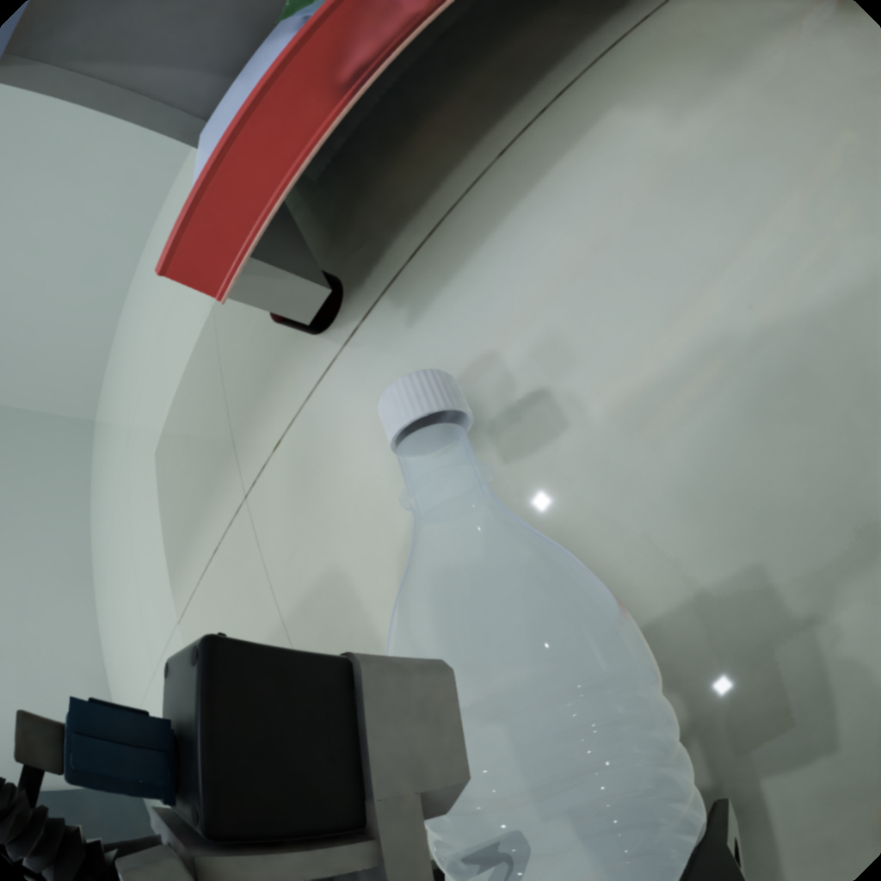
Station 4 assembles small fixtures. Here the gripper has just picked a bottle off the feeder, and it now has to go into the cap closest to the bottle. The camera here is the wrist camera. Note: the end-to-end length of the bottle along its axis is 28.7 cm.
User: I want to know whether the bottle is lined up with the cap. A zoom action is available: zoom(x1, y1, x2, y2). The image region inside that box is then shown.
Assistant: zoom(300, 330, 680, 710)
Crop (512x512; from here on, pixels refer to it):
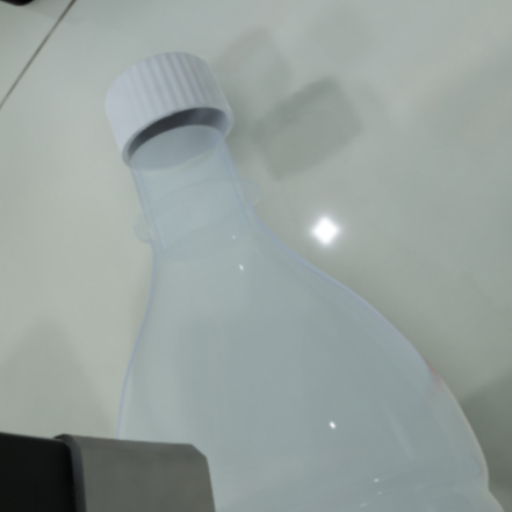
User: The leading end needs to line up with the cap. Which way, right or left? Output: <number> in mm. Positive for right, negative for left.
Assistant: 1.8
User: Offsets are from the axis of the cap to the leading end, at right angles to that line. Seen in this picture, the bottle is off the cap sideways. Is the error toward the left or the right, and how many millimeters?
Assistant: Toward the left, 1.8 mm
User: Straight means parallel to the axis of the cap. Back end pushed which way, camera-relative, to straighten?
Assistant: Away from the camera.
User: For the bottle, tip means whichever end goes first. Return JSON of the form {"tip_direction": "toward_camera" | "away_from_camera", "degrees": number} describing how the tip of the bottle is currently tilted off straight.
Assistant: {"tip_direction": "away_from_camera", "degrees": 3.0}
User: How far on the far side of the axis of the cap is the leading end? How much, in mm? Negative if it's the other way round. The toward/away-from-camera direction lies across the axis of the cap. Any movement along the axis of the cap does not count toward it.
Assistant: 3.4
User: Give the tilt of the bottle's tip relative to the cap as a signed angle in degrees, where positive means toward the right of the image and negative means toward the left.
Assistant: +2.4°
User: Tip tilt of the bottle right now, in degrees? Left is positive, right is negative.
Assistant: -2.4°
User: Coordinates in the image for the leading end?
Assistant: (177, 153)
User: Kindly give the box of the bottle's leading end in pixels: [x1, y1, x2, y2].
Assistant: [129, 125, 223, 179]
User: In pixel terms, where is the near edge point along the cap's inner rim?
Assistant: (169, 114)
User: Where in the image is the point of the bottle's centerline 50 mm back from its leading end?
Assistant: (242, 340)
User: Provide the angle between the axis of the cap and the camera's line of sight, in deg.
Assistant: 63.3°
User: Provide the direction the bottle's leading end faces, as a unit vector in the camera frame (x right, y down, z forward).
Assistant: [-0.30, -0.83, 0.48]
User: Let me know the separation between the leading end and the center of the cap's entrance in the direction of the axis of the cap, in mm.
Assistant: 1.9 mm
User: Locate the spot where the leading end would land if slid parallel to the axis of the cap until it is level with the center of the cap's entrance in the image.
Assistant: (174, 147)
